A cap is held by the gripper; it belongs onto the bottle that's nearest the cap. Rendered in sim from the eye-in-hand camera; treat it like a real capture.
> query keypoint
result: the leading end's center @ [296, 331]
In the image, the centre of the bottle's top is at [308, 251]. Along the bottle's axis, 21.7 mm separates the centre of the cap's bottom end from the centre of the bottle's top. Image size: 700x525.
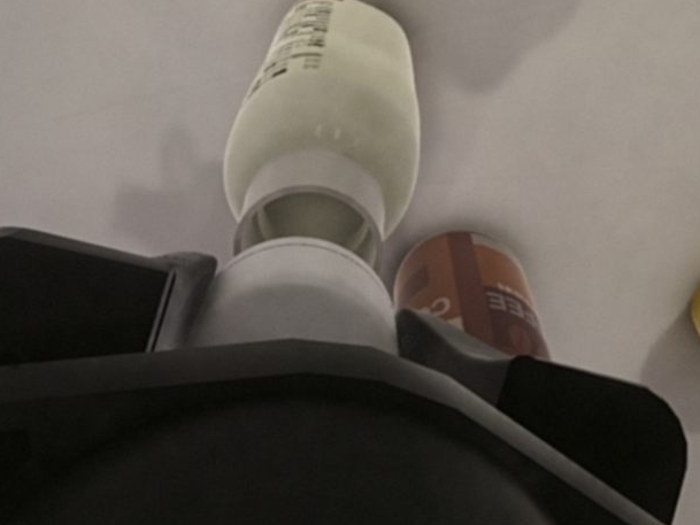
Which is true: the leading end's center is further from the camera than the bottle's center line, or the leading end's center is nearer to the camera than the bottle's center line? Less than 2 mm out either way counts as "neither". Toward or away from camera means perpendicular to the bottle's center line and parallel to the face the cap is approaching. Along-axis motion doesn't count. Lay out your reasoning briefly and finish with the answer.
Leading end at [296, 331], bottle at [308, 251]
Gap along the axis ≈ 21.7 mm
Pushed straight on, it lands at [306, 268]
Its miss has a component of 17.0 px further from the camera
Scale that way ≈ 3.83 px/mm
Offset = 17.0 / 3.83 = 4.4 mm
=> further

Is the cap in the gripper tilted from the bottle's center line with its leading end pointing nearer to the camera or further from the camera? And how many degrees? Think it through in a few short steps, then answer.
Leading end at [296, 331]
10 mm back along its center line: [293, 357]
If it were straight, that would be at [291, 366]
The difference has a component of 8.8 px nearer to the camera
At about 4.4 px/mm, that's 8.8 / 4.4 = 2.0 mm
Its rear end leans asin(2.0 / 10) = 12° that way, so its leading end points further from the camera
=> further, 12 deg
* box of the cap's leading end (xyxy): [196, 237, 394, 421]
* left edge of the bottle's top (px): [232, 241]
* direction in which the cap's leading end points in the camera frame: [-0.07, -0.16, 0.98]
